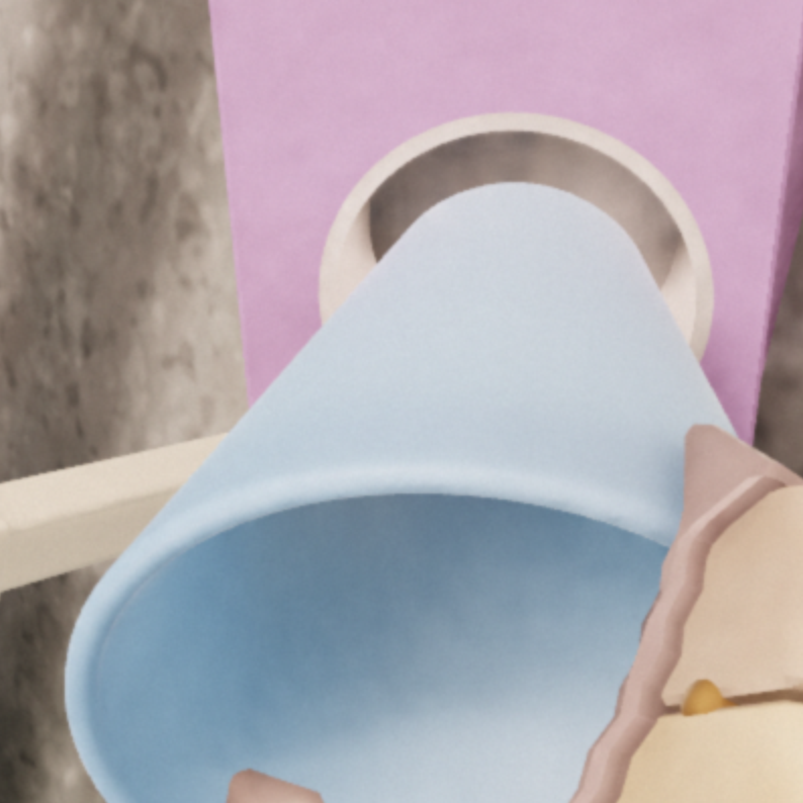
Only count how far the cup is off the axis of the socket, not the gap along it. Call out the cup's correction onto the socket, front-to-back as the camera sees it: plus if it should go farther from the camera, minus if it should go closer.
+5.1 mm

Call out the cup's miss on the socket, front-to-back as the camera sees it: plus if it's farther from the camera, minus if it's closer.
-5.1 mm

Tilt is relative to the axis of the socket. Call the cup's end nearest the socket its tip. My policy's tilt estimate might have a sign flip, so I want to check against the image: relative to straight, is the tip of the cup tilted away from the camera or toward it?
The tip is tilted toward the camera.

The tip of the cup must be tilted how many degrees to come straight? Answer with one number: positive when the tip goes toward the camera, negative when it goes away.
-9°

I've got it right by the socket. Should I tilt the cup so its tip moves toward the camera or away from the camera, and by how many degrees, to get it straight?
Tip away from the camera, 9°

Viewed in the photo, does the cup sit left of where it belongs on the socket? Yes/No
No

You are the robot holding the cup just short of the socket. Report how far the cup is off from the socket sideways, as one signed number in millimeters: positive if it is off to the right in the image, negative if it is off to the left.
+0.6 mm
